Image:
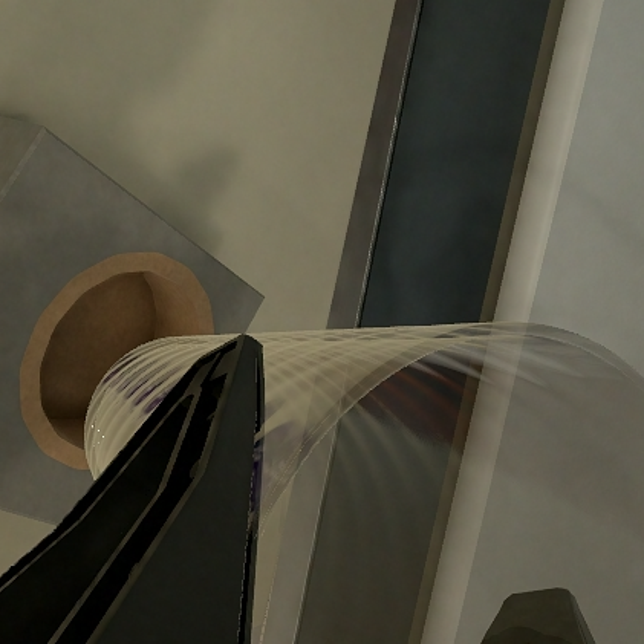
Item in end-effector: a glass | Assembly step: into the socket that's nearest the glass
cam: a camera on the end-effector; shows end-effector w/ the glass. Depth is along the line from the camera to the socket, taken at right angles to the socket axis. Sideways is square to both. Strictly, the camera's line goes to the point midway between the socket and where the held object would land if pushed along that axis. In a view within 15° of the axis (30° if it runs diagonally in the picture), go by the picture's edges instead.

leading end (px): (174, 427)
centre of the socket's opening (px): (126, 362)
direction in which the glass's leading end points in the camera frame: [-0.39, 0.03, 0.92]
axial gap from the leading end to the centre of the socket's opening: 26 mm
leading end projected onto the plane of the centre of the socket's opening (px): (129, 397)
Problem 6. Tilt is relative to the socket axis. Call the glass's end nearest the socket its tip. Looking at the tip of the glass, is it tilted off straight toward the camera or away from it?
Away
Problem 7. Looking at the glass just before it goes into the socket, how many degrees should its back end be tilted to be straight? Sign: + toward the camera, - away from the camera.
-25.1°
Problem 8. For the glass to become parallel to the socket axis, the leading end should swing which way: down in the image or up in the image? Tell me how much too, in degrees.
up, 0.8°
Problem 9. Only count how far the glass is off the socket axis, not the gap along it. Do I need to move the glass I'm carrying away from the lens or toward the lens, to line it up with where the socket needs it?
I need to move it toward the lens.
